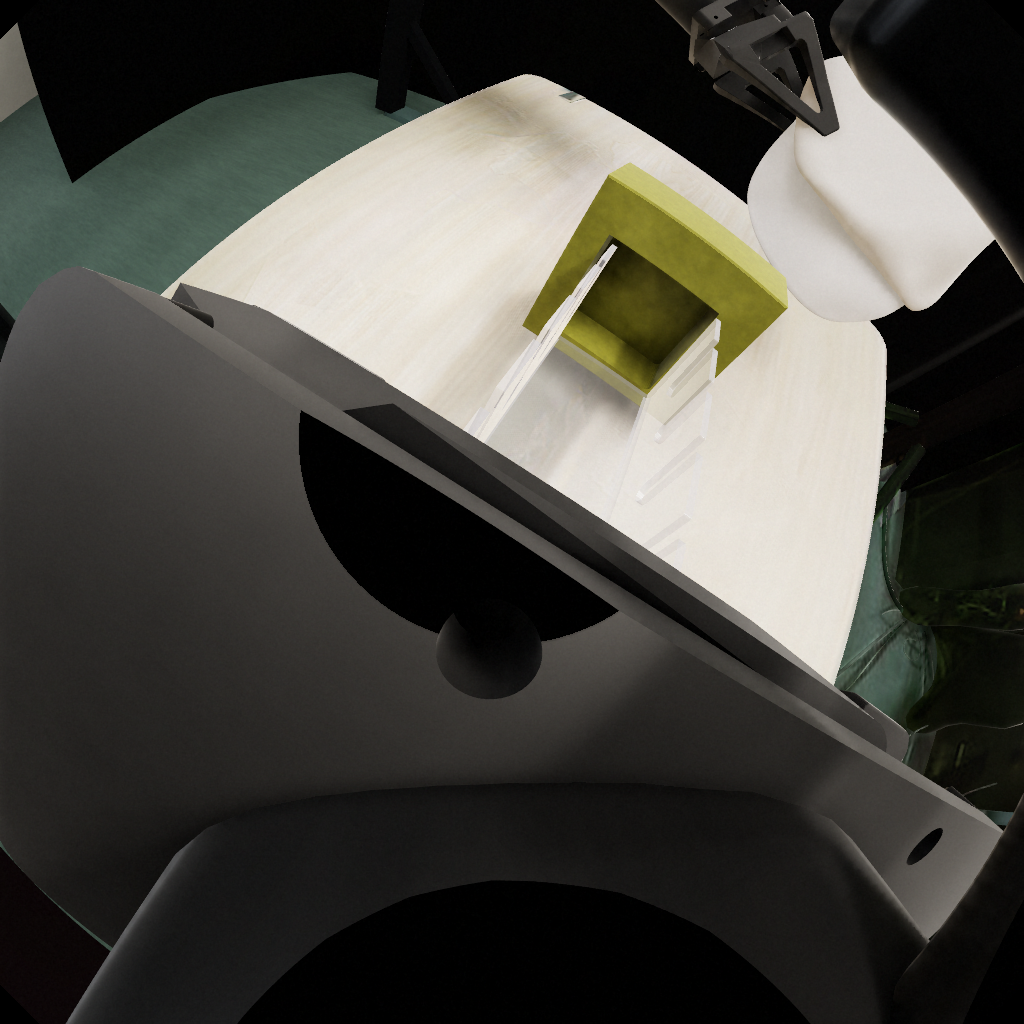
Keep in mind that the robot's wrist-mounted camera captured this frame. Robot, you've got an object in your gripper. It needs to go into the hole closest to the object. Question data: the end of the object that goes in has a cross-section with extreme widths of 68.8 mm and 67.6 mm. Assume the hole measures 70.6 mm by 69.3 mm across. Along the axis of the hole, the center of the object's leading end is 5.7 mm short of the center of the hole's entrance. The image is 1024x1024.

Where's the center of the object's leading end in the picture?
[633, 327]
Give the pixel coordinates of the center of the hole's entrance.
[631, 318]
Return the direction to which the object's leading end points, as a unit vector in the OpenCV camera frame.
[0.39, -0.71, 0.59]
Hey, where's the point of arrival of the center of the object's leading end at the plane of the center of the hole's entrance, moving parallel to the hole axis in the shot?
[635, 322]
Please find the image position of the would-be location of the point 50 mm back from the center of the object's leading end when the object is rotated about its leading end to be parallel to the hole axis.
[606, 374]
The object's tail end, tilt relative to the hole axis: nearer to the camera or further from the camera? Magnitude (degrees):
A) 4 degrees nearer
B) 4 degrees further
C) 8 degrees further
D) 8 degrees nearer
A
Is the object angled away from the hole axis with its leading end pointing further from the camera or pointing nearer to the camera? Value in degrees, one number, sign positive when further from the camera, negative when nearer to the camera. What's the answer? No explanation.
4
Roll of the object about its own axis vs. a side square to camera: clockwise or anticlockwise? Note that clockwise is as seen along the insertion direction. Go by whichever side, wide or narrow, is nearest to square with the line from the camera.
clockwise
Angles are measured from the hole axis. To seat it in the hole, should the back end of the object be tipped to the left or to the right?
left
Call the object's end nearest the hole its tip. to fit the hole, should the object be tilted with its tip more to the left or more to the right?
right
